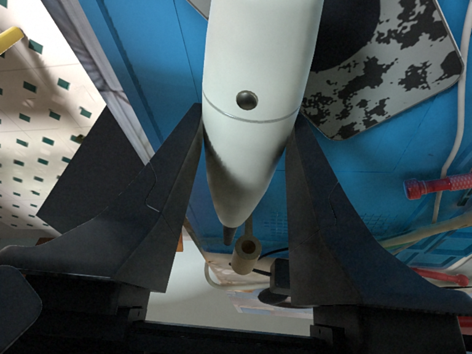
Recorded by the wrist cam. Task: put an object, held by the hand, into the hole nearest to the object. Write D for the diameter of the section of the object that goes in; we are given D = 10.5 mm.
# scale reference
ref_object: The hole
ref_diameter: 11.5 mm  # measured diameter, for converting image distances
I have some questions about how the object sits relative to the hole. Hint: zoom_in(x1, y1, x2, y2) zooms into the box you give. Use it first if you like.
zoom_in(170, 200, 270, 300)
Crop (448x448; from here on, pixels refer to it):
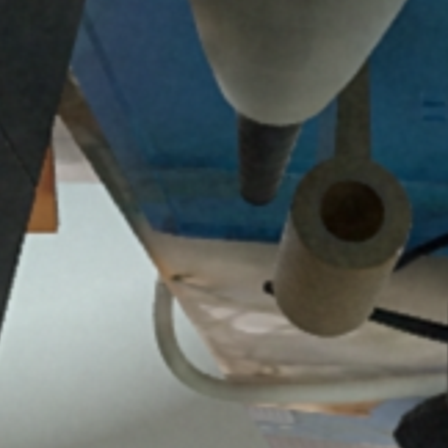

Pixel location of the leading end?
(258, 188)

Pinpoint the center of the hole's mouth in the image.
(352, 210)

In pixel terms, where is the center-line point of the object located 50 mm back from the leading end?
(283, 37)

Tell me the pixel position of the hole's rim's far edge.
(359, 181)

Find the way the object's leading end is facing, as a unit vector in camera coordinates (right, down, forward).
[-0.09, 0.60, 0.79]

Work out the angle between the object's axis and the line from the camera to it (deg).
24 degrees

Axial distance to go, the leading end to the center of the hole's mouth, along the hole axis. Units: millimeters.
8.2 mm

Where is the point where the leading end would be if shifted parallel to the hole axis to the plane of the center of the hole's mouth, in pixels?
(254, 207)

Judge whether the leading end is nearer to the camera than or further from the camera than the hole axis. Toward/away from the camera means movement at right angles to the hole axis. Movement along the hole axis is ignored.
nearer

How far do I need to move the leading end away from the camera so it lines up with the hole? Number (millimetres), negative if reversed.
+4.5

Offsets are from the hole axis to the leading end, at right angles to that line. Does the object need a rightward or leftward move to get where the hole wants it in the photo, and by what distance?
Rightward, 16.4 mm

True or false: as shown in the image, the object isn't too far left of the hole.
False

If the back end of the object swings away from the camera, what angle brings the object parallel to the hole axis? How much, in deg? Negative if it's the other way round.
0

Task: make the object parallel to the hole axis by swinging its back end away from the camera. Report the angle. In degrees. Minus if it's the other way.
0
